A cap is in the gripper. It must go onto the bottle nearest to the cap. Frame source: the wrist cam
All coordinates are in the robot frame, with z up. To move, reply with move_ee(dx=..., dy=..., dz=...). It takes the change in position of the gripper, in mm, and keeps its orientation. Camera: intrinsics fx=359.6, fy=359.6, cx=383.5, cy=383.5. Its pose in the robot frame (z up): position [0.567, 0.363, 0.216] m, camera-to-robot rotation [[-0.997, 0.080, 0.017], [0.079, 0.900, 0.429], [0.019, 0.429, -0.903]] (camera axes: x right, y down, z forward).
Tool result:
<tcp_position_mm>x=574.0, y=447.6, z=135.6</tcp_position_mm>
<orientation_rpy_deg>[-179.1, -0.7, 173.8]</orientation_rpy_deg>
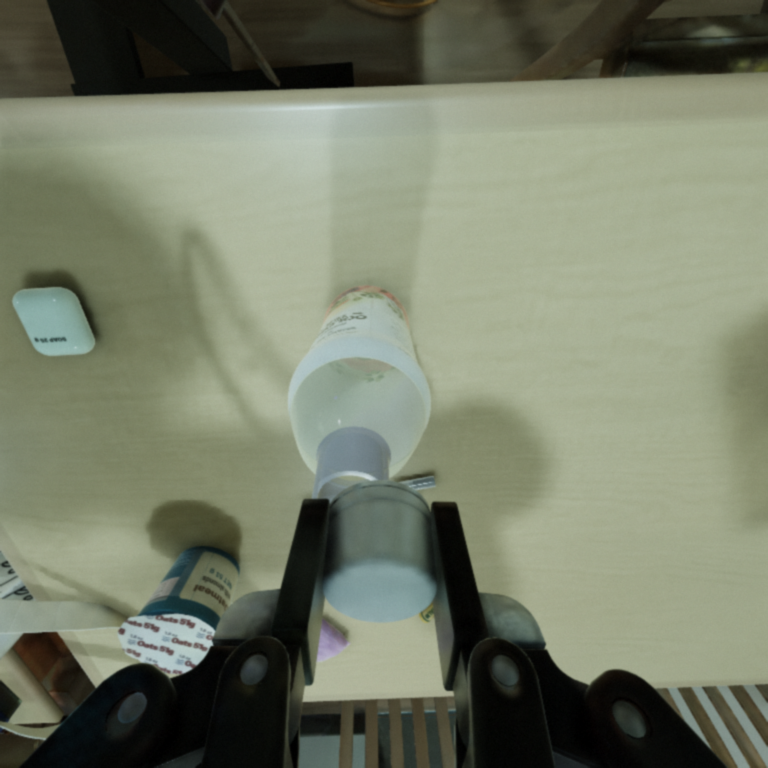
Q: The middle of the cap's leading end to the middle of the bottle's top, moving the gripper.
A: move_ee(dx=8.3, dy=-2.4, dz=-3.6)
